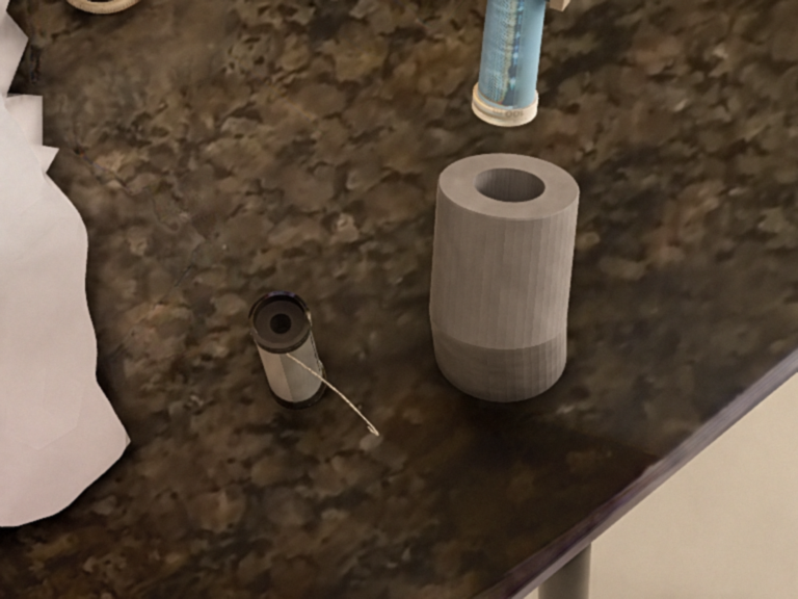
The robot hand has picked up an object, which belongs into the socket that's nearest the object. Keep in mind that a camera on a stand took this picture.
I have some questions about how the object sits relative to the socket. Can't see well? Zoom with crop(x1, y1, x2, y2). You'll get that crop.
crop(300, 0, 650, 350)
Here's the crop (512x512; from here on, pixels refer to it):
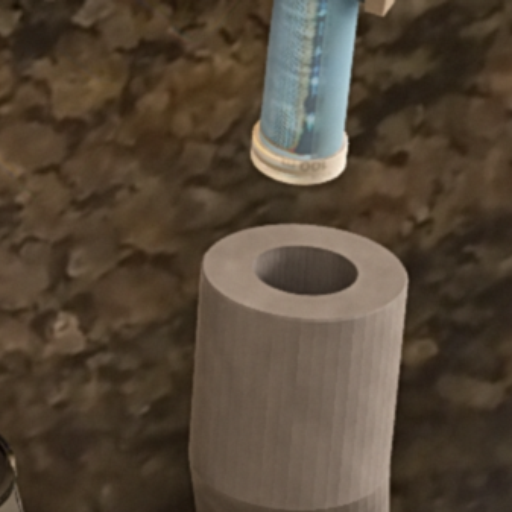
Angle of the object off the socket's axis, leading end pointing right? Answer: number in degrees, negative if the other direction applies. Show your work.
Leading end at [297, 159]
30 mm back along its center line: [311, 38]
If it were straight, that would be at [308, 29]
The difference has a component of 4.0 px right
At about 4.82 px/mm, that's 4.0 / 4.82 = 0.8 mm
Its tail end leans asin(0.8 / 30) = 2° that way, so its leading end points left
Answer: -2
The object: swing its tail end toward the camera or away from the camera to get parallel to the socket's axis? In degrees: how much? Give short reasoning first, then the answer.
If it were straight, the object would be seen about 64° from end-on
It's seen about 57° from end-on
Its tail end leans 64 - 57 = 7° toward the camera, so its leading end points away from the camera
Answer: Away, 7°
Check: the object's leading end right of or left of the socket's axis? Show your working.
Leading end at [297, 159], socket at [304, 270]
Gap along the axis ≈ 29.1 mm
Pushed straight in, it lands at [287, 280]
Its miss has a component of 15.9 px left
Scale that way ≈ 4.61 px/mm
Offset = 15.9 / 4.61 = 3.4 mm
Answer: Left
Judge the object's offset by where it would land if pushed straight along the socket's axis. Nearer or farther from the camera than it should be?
nearer
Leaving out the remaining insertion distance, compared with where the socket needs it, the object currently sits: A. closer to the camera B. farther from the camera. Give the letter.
A
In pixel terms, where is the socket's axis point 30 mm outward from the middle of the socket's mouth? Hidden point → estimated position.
[314, 145]
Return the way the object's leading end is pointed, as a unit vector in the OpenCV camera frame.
[-0.07, 0.79, 0.61]
